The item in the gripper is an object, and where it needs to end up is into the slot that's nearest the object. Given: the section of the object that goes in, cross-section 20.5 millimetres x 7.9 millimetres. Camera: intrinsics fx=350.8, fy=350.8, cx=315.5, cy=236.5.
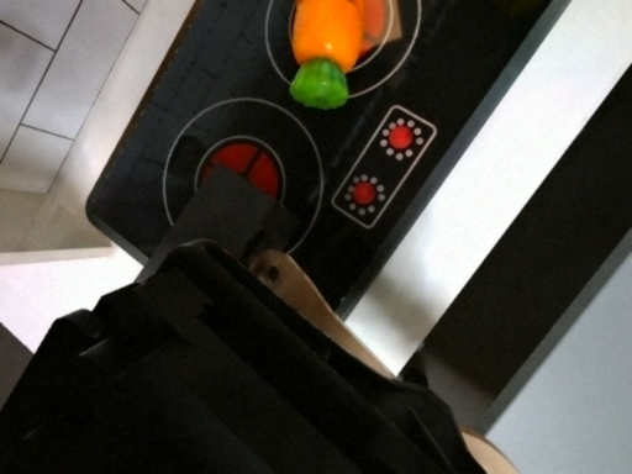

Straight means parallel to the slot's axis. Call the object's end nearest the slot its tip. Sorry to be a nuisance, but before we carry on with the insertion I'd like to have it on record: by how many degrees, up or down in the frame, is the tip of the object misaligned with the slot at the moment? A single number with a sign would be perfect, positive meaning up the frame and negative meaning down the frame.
+11°
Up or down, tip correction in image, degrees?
Down 11°
